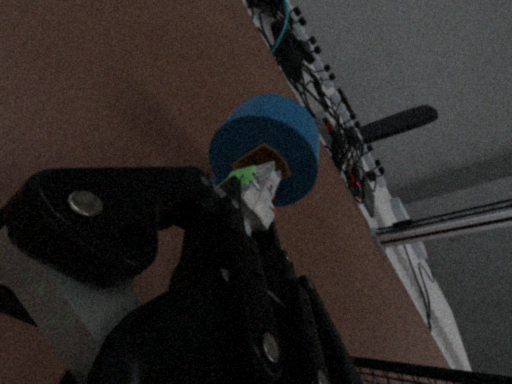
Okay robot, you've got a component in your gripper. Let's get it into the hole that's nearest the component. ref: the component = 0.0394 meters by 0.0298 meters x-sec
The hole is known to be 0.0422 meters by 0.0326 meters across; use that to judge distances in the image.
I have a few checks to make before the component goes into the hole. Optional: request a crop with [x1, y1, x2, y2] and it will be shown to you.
[210, 110, 320, 220]
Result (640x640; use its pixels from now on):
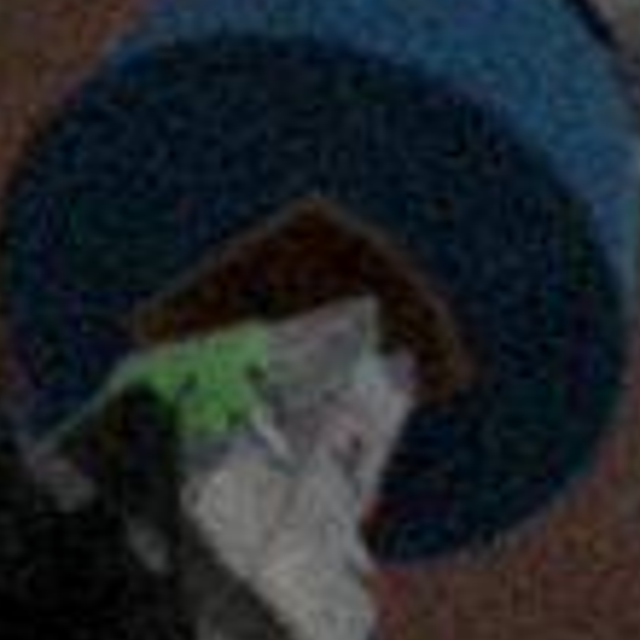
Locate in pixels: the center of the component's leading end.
(293, 351)
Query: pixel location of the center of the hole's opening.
(293, 347)
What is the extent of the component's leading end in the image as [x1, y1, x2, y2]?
[182, 292, 415, 402]
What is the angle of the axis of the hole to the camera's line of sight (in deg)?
40°
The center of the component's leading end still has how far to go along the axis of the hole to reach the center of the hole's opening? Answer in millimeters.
8.6 mm
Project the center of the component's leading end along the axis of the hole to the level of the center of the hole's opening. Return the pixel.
(308, 314)
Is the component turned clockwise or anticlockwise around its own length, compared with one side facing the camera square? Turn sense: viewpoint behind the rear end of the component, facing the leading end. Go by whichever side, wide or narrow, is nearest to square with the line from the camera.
Clockwise
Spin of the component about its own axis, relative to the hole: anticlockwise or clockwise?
Clockwise
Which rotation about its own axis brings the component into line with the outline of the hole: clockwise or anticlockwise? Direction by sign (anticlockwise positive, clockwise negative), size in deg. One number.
9
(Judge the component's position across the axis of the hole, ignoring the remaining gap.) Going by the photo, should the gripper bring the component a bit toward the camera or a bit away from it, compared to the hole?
A bit away from the camera, 6.5 mm.
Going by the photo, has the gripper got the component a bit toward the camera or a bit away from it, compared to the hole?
A bit toward the camera, 6.5 mm.
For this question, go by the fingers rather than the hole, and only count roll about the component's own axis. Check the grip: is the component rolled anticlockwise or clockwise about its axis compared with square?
Clockwise
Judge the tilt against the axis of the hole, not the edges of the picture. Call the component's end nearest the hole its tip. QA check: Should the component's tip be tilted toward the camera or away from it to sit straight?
The tip should be tilted 6° away from the camera.
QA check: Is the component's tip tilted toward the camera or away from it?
The tip is tilted 6° toward the camera.
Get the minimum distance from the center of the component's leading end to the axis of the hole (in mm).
6.5 mm
